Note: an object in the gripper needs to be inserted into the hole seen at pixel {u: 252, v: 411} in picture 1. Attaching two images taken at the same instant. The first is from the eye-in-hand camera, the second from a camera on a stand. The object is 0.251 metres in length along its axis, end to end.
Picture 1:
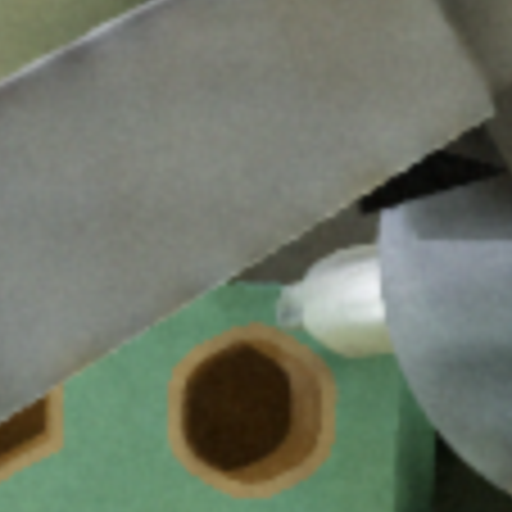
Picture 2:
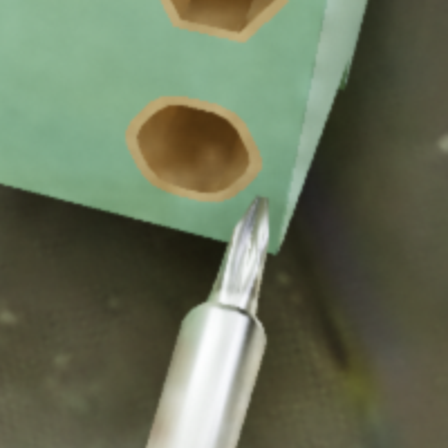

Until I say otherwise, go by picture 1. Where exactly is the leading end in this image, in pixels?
(281, 312)

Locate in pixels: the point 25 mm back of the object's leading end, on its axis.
(374, 297)

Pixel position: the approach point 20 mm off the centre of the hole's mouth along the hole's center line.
(271, 416)

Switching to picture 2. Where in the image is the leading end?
(262, 196)

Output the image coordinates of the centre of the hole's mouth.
(192, 149)

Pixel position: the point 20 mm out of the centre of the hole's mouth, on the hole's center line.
(145, 261)

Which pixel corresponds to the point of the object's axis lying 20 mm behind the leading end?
(223, 337)

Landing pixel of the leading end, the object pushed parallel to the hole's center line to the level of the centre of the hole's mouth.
(268, 182)

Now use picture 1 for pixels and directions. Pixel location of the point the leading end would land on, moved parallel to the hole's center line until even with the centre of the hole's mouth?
(279, 312)

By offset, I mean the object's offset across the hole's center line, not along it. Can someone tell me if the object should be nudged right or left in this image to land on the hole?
It should be nudged left.

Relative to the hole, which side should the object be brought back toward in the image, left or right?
Left

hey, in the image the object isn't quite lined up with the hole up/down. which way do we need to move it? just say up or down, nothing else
down

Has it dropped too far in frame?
No

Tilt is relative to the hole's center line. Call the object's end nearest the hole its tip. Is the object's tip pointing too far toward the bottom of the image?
Yes
